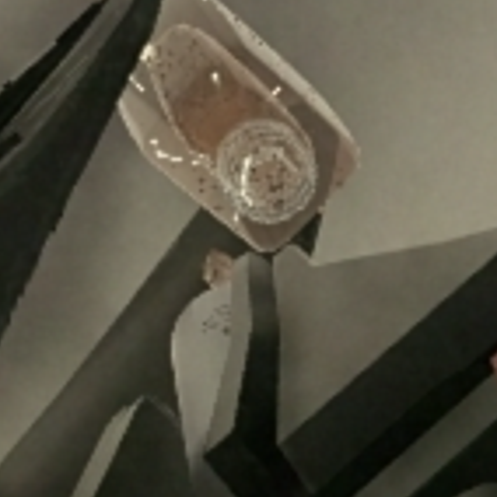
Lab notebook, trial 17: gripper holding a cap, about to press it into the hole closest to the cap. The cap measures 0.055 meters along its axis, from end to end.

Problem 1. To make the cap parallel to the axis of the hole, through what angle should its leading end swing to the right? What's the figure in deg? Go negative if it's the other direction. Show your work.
Leading end at [216, 260]
10 mm back along its center line: [223, 290]
If it were straight, that would be at [234, 293]
The difference has a component of 10.8 px to the left
At about 8.26 px/mm, that's 10.8 / 8.26 = 1.3 mm
Its back end leans asin(1.3 / 10) = 7° that way, so its leading end points to the right
So: -7
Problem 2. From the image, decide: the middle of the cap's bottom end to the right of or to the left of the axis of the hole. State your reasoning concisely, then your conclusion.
Leading end at [216, 260], hole at [273, 183]
Gap along the axis ≈ 1.0 mm
Pushed straight in, it lands at [214, 257]
Its miss has a component of 58.5 px to the left
Scale that way ≈ 7.86 px/mm
Offset = 58.5 / 7.86 = 7.4 mm
So: left
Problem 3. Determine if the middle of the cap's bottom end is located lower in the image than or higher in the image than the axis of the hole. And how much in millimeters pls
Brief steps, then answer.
Leading end at [216, 260], hole at [273, 183]
Gap along the axis ≈ 1.0 mm
Pushed straight in, it lands at [214, 257]
Its miss has a component of 68.8 px toward the bottom of the picture
Scale that way ≈ 7.44 px/mm
Offset = 68.8 / 7.44 = 9.2 mm
So: lower, 9.2 mm
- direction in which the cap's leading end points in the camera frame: [-0.09, -0.35, 0.93]
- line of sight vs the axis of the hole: 25°
